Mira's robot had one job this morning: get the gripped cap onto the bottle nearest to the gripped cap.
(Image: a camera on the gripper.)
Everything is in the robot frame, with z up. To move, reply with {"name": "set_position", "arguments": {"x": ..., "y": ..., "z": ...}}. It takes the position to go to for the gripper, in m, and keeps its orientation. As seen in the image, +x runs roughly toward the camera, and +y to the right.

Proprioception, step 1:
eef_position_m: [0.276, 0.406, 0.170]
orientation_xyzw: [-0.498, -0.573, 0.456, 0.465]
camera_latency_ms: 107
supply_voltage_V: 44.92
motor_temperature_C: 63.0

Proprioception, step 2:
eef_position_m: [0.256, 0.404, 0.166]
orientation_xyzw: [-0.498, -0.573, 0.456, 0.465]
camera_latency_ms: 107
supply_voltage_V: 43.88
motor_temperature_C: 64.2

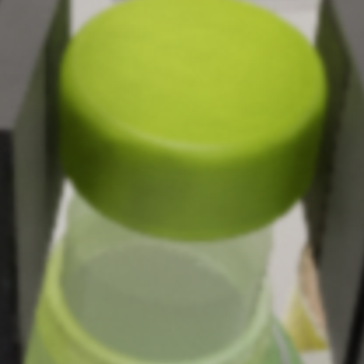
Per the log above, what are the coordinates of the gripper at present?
[0.256, 0.404, 0.166]
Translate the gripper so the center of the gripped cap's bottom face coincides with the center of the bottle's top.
{"name": "set_position", "arguments": {"x": 0.258, "y": 0.404, "z": 0.155}}
